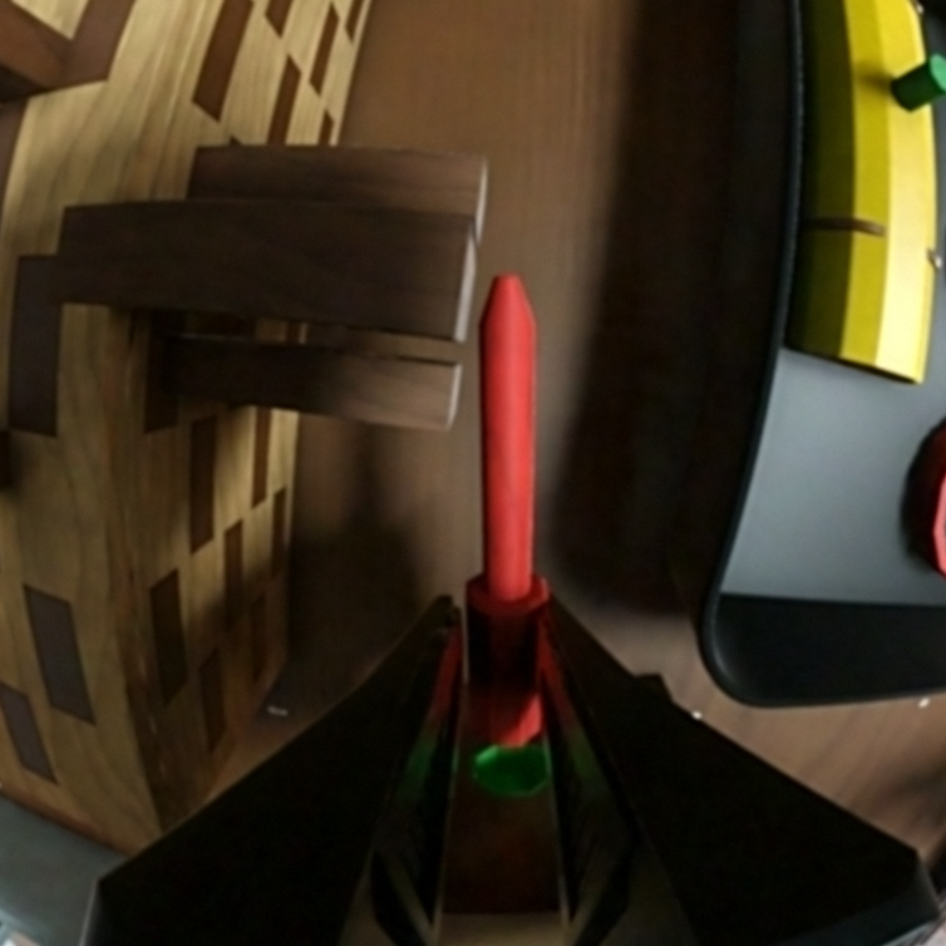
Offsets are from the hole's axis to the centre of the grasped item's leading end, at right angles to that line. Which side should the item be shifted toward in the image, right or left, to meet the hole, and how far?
Right, 2.1 mm
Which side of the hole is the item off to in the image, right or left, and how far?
Left, 2.1 mm
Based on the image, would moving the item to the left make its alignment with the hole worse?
Yes
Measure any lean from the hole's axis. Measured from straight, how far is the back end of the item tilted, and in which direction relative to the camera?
10°, toward the camera
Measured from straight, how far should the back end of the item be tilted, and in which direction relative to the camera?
10°, away from the camera
